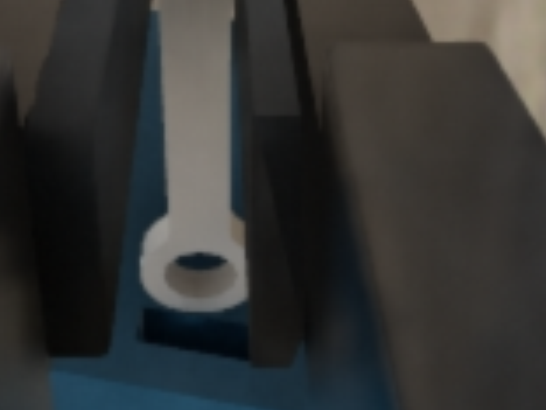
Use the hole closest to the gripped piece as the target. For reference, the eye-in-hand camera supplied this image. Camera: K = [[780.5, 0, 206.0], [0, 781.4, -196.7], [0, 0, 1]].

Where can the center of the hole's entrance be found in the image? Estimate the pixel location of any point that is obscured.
(197, 333)
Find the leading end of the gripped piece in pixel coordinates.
(201, 298)
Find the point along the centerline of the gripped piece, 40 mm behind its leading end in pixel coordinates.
(194, 67)
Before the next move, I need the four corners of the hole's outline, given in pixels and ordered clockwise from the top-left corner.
(142, 306), (259, 326), (255, 362), (134, 340)
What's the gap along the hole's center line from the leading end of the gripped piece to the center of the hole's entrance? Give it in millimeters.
2.8 mm
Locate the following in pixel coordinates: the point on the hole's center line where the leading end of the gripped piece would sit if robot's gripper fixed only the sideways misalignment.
(197, 320)
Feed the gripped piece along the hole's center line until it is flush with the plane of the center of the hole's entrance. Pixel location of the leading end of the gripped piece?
(201, 311)
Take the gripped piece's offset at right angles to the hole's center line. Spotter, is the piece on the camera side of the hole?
No
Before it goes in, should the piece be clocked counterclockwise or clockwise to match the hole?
clockwise
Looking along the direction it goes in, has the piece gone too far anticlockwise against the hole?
Yes
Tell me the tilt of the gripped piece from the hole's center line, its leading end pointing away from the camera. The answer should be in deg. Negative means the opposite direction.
+1
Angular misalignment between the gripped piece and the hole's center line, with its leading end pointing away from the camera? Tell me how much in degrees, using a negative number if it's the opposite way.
+1
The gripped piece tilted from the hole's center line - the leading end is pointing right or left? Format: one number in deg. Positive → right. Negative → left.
+1
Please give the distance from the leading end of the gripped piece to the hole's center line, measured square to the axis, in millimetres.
2.8 mm
